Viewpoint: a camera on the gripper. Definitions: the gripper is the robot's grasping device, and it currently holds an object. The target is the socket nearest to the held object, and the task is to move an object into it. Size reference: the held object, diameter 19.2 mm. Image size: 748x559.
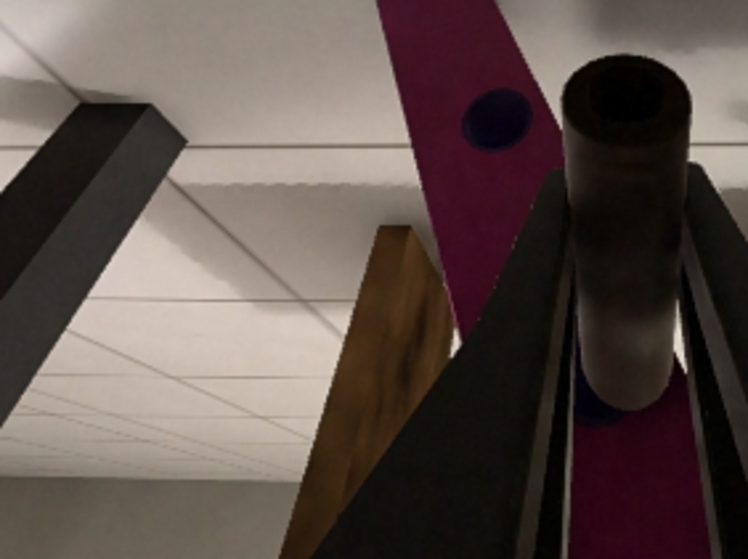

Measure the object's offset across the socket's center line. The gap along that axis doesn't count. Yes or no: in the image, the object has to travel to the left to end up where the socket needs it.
Yes
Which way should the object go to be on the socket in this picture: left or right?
left
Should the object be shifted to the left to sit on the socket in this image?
Yes
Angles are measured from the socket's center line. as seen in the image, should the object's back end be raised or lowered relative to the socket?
it should be lowered.
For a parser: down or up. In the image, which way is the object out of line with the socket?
down
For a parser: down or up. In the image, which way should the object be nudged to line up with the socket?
up
